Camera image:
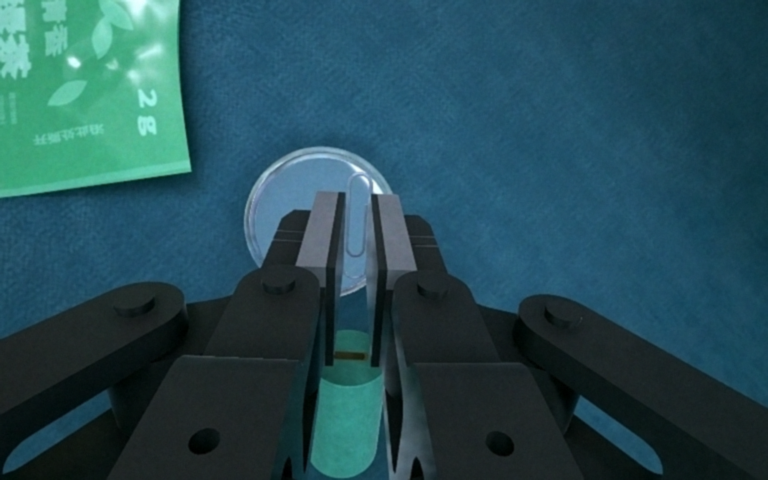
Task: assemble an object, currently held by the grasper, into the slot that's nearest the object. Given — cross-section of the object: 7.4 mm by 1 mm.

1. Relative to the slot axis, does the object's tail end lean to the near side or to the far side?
far side

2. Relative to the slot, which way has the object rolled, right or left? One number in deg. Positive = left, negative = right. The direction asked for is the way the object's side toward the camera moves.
-3

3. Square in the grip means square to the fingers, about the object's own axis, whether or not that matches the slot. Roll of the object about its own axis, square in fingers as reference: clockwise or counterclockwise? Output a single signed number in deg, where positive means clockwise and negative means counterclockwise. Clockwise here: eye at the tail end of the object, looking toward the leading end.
-3

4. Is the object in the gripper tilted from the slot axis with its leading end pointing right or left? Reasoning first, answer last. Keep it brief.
Leading end at (354, 279)
20 mm back along its center line: (357, 203)
If it were straight, that would be at (359, 209)
The difference has a component of 2.3 px left
At about 4.11 px/mm, that's 2.3 / 4.11 = 0.6 mm
Its tail end leans asin(0.6 / 20) = 2° that way, so its leading end points right
=> right

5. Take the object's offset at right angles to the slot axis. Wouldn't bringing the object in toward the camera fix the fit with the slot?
Yes

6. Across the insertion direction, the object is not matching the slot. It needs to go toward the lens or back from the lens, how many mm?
Toward the lens, 0.6 mm.

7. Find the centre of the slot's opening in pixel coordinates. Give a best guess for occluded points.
(348, 355)

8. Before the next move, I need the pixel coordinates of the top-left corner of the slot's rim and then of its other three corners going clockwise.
(333, 351), (364, 353), (364, 360), (332, 358)

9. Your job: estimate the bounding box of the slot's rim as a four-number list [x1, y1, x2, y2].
[332, 351, 364, 360]

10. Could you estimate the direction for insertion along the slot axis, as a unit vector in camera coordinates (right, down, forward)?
[-0.09, 0.87, 0.48]

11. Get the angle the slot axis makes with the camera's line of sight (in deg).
46

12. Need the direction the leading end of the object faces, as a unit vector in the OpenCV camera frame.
[-0.06, 0.97, 0.25]

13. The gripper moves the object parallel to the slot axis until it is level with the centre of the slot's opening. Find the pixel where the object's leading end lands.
(348, 354)

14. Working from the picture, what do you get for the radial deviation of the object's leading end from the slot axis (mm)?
0.6
